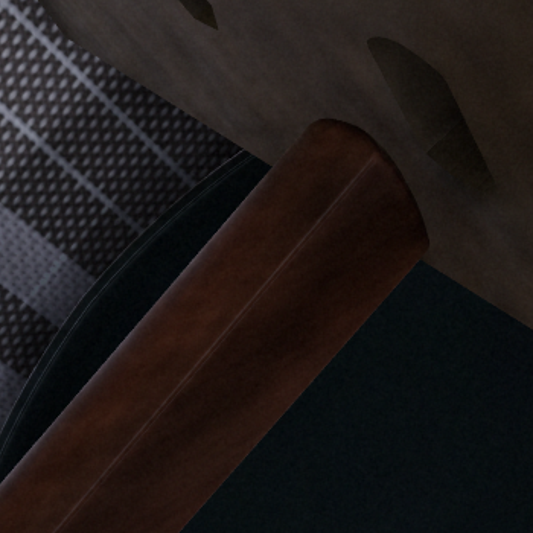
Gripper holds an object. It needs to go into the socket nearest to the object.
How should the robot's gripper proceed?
Tilt the object's back end 4 deg up in the image and 6 deg farther from the camera, pivoting on its leading end. Move the object 7.9 mm closer to the camera. Then guide it straight in.
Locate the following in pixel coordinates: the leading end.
(386, 168)
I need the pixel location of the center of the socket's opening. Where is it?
(432, 117)
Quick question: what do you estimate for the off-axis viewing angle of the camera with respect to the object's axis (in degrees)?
69 deg
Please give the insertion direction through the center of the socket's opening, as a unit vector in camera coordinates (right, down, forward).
[0.71, -0.70, 0.02]
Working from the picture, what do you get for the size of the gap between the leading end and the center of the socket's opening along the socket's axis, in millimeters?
3.7 mm
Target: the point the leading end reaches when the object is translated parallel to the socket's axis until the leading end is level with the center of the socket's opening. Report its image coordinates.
(415, 139)
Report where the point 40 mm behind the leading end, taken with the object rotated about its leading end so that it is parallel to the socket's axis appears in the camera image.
(74, 475)
